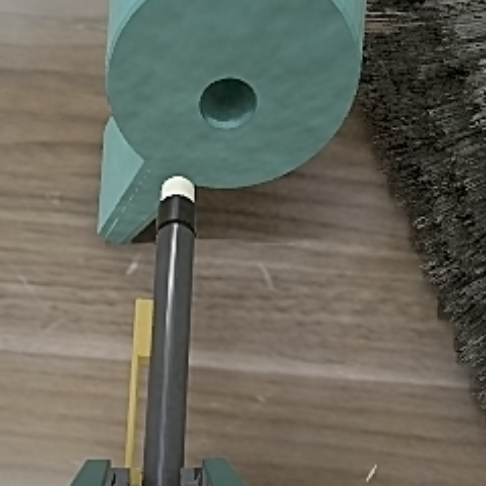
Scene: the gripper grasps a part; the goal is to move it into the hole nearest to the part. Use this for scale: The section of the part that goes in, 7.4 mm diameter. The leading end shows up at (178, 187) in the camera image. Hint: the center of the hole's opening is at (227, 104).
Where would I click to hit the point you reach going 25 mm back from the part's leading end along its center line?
(171, 309)
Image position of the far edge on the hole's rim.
(224, 128)
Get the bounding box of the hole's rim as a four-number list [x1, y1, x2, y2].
[199, 77, 256, 128]
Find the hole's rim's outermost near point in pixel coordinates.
(231, 77)
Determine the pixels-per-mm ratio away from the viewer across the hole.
4.7
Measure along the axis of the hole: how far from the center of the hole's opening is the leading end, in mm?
15.8 mm
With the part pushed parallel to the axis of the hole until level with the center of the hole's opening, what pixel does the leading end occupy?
(184, 101)
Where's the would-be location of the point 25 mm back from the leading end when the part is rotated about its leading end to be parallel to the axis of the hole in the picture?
(168, 321)
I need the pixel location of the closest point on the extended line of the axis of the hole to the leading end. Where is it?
(221, 190)
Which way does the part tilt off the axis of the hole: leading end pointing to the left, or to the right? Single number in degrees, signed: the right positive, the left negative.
-1
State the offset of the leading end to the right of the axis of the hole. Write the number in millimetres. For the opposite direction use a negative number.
-8.2
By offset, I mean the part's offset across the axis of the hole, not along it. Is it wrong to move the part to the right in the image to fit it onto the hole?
No
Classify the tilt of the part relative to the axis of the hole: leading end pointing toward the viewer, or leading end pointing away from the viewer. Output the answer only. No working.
away
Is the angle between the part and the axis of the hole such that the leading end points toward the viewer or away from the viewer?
away
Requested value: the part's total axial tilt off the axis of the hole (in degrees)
11°
